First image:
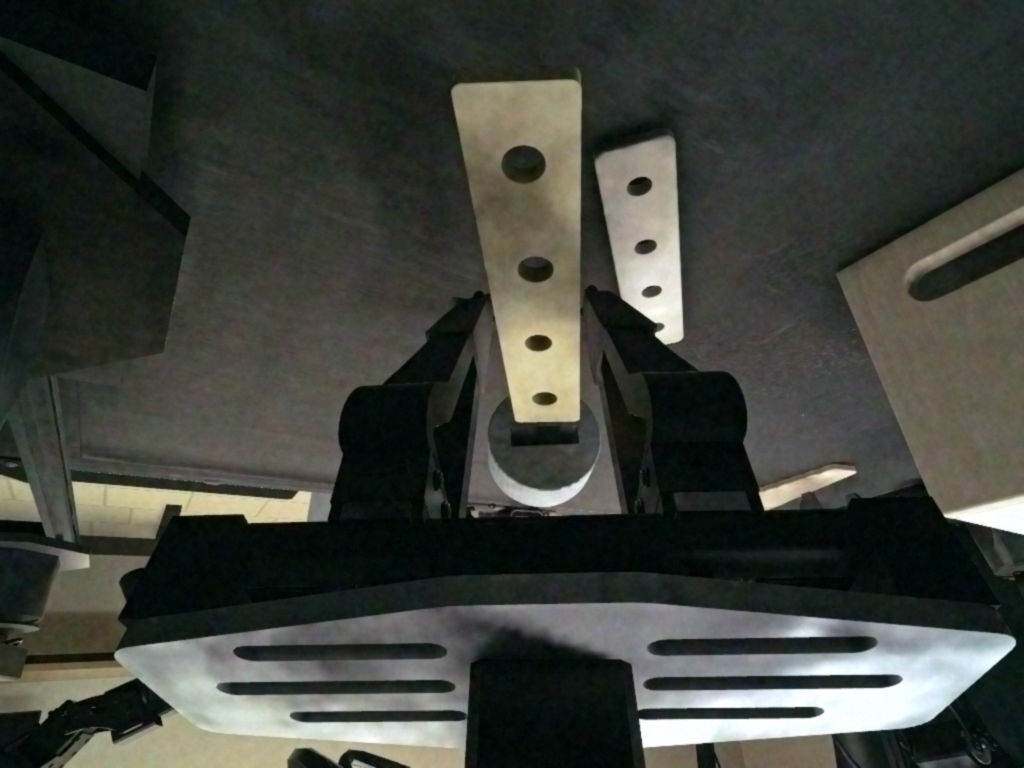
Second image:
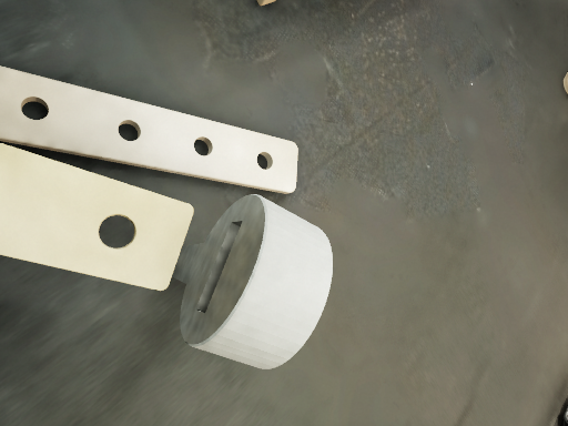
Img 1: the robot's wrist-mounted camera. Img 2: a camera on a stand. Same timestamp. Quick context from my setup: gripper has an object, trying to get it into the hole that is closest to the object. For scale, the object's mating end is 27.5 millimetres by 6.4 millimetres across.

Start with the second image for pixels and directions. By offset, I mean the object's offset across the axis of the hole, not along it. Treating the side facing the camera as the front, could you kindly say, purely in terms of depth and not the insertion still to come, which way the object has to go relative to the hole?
Toward the front

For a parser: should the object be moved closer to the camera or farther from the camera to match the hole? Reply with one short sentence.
It should be moved closer to the camera.

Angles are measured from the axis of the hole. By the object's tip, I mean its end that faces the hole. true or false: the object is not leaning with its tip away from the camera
true

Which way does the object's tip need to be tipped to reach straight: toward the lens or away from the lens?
Away from the lens, by 5°.

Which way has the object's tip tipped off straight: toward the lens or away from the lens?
Toward the lens, by 5°.

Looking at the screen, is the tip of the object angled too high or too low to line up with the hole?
Too high
